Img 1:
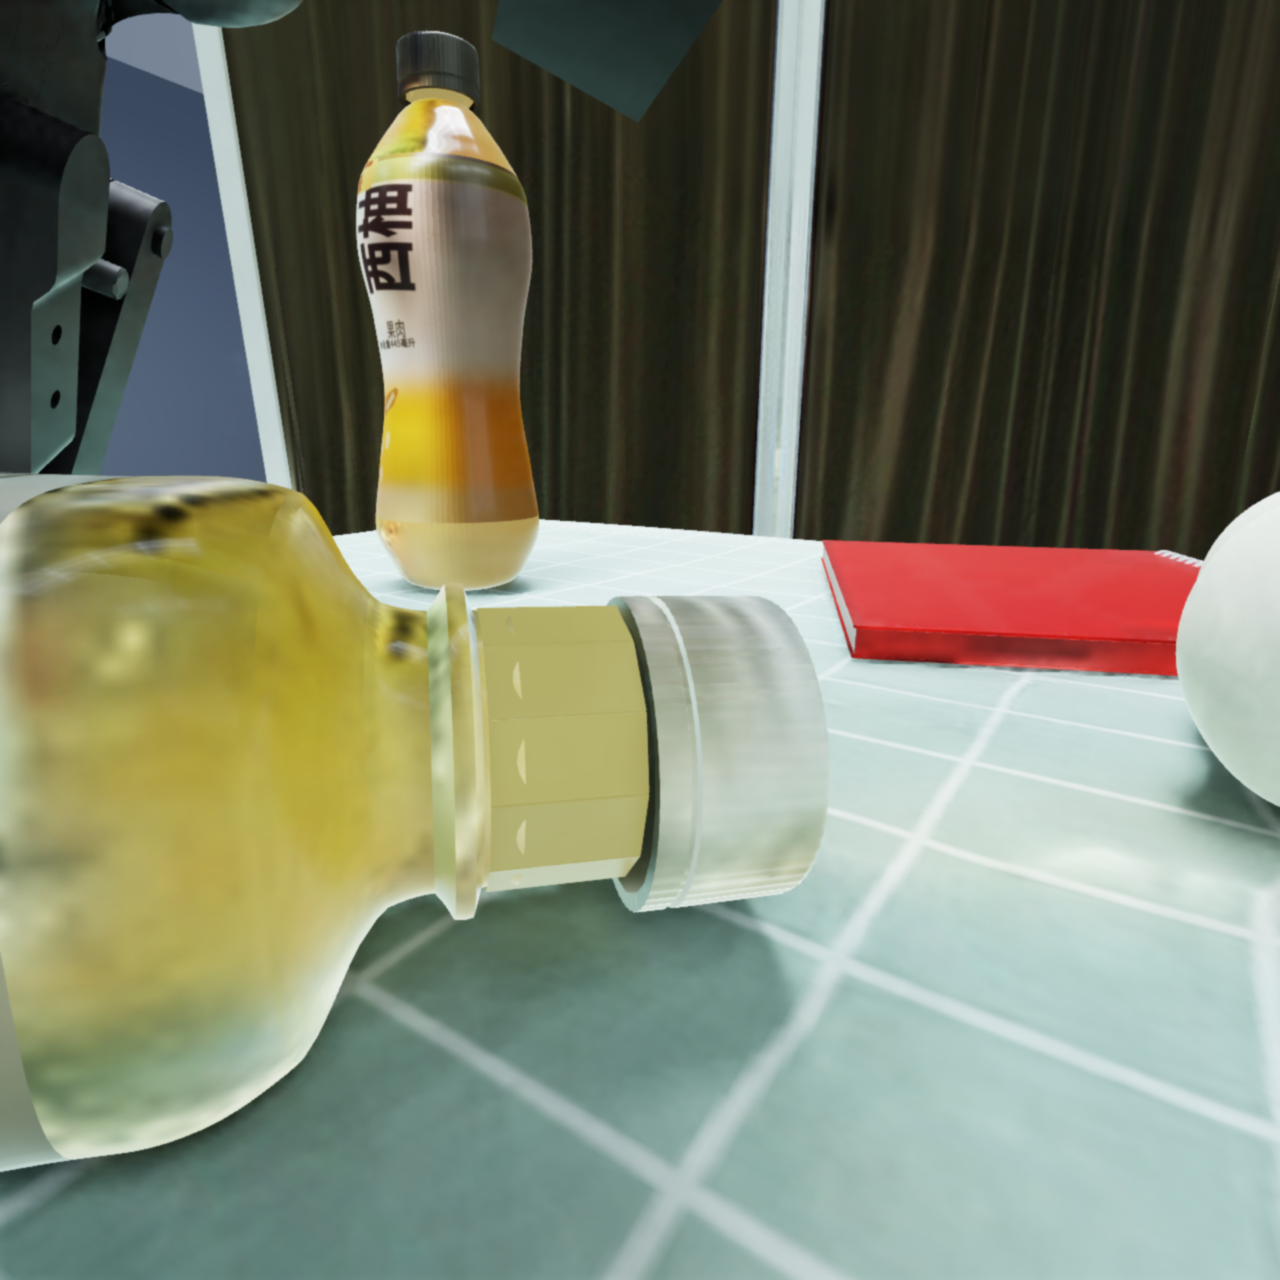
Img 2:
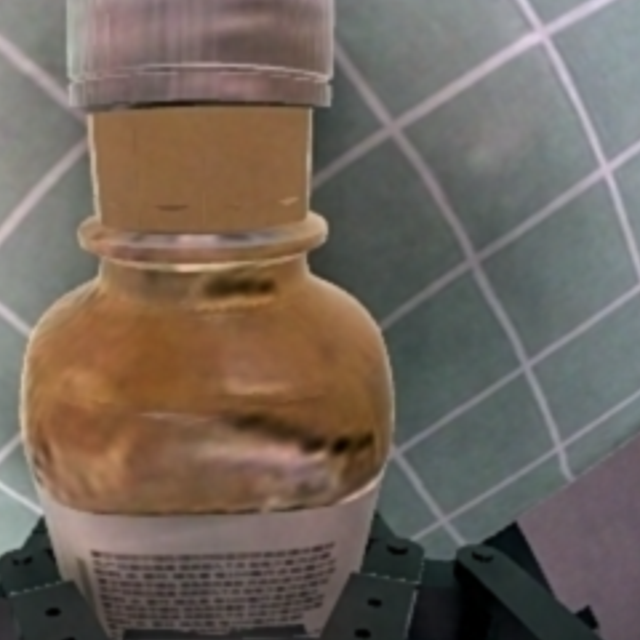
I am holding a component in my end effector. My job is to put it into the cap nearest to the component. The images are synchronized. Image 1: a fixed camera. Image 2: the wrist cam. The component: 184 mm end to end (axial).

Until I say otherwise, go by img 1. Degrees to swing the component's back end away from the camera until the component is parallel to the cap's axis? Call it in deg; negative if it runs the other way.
1

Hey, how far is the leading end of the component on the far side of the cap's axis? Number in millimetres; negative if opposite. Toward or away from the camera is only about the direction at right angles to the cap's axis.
-0.6

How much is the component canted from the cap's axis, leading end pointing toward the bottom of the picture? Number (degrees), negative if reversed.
0
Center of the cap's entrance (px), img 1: (619, 750)
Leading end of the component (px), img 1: (612, 737)
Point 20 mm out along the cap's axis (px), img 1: (466, 760)
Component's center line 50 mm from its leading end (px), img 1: (195, 763)
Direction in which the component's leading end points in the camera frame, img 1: [0.96, -0.03, 0.26]
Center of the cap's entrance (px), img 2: (200, 100)
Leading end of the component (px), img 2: (199, 105)
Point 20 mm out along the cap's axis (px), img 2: (200, 214)
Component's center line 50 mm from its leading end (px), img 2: (205, 376)
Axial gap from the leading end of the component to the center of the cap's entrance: 0.9 mm
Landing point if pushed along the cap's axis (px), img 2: (199, 100)
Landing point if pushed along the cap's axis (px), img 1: (619, 736)
